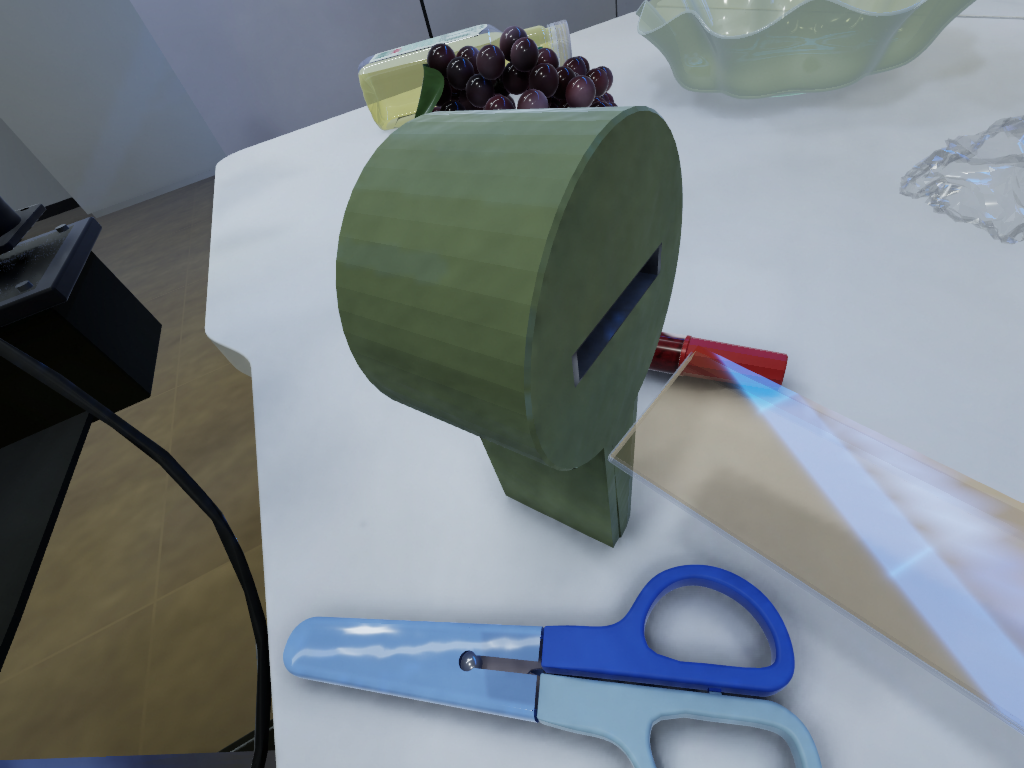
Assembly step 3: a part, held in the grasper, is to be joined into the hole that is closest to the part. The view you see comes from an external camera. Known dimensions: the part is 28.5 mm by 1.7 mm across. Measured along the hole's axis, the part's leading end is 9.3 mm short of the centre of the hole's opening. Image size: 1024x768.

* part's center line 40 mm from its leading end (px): [927, 552]
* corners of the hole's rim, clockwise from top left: [658, 247], [657, 275], [579, 380], [576, 351]
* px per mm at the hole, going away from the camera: 2.0
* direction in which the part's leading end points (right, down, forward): [-0.76, -0.49, 0.43]
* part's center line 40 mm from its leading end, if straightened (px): [968, 492]

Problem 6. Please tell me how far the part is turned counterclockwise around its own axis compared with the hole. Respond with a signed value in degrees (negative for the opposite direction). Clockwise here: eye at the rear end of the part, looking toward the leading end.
4
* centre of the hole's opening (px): [622, 308]
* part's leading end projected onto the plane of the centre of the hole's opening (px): [604, 383]

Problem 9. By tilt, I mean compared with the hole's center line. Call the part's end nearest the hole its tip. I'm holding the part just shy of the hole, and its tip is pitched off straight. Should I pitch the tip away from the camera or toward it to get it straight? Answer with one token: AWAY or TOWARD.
AWAY

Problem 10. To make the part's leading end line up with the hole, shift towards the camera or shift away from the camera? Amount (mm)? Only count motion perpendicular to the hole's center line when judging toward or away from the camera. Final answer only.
towards, 1 mm
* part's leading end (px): [655, 398]

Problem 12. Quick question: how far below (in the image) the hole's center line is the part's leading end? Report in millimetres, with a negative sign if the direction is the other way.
13

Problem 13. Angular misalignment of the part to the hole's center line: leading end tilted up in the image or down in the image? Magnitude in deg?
up, 13°
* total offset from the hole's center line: 13 mm
